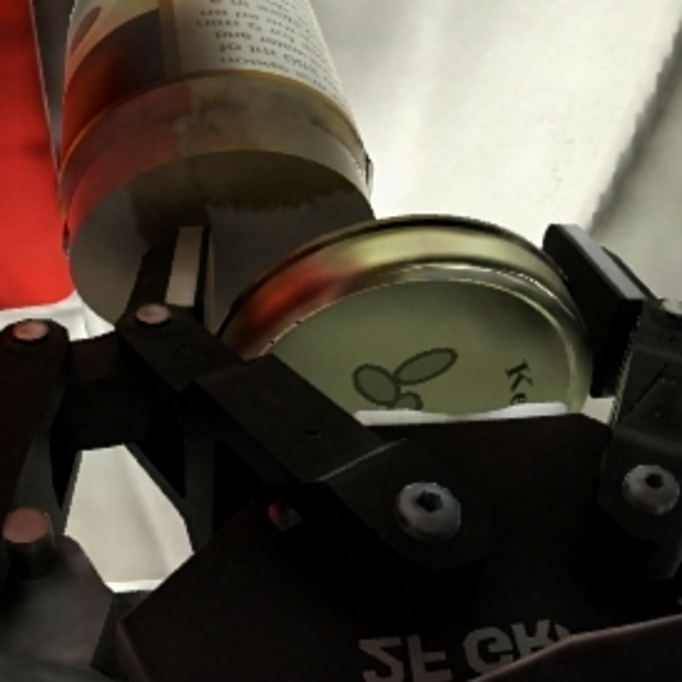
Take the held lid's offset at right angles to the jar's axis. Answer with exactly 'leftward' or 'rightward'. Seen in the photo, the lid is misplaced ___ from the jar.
rightward

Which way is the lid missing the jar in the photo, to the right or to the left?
It's missing it to the right.

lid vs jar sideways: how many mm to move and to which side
29.3 mm, left

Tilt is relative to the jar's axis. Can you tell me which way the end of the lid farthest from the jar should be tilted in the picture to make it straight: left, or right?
Right

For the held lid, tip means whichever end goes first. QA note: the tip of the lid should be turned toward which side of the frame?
Left

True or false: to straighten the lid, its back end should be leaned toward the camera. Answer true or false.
false

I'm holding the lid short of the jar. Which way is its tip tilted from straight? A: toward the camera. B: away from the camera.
B
